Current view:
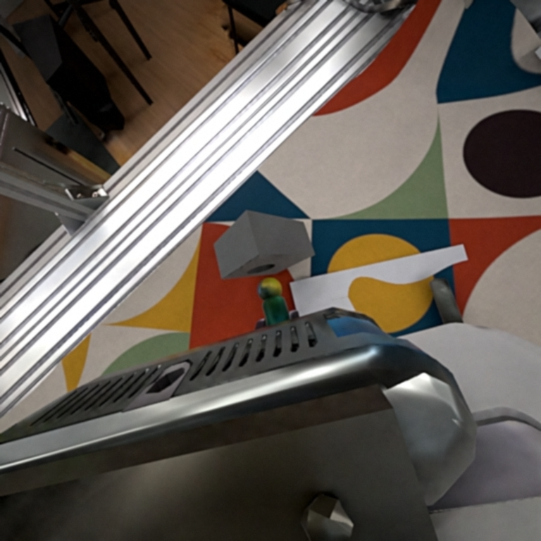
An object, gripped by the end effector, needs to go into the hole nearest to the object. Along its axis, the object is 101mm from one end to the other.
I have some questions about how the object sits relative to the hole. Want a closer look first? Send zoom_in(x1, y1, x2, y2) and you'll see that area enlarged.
zoom_in(210, 230, 310, 330)
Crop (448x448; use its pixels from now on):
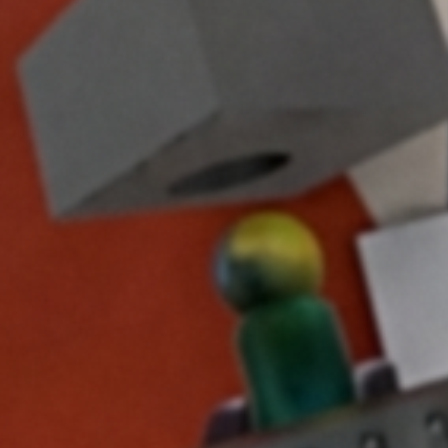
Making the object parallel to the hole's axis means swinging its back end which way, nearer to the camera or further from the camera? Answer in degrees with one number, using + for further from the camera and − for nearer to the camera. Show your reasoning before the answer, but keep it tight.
If it were straight, the object would be seen about 81° from end-on
It's seen about 74° from end-on
Its back end leans 81 - 74 = 7° nearer to the camera, so its leading end points further from the camera
Answer: +7
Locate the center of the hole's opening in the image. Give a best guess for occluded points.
(229, 175)
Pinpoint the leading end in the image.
(252, 217)
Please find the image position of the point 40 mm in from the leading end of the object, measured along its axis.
(301, 382)
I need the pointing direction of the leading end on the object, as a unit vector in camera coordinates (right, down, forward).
[-0.28, -0.91, 0.31]
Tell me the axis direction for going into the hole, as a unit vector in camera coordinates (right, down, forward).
[-0.27, -0.94, 0.20]
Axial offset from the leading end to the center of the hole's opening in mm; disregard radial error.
11.3 mm
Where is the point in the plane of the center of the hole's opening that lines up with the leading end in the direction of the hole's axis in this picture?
(240, 172)
